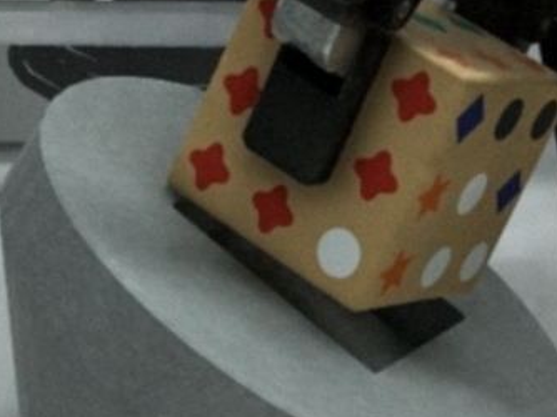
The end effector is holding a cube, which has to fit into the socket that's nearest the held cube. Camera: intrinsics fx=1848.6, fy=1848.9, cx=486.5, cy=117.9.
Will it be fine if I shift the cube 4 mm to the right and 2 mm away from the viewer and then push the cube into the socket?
Not yet. Tilt the cube's back end 8° to the right and 4° toward the viewer, pivoting on its leading end. Turn it 10° anticlockwise, as seen from its back end. Then make that move, and push it straight in.
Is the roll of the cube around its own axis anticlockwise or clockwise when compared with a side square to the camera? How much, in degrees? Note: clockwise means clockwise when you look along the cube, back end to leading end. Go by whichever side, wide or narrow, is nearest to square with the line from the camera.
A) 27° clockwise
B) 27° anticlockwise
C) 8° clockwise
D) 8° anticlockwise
A
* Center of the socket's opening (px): (326, 263)
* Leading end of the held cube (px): (323, 240)
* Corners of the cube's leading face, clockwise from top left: (161, 183), (297, 177), (474, 293), (353, 314)
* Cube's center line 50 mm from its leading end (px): (412, 52)
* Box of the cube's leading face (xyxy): [161, 177, 474, 314]
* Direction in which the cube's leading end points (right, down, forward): [-0.43, 0.88, 0.21]
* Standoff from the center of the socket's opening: 5 mm
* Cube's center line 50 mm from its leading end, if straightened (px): (437, 70)
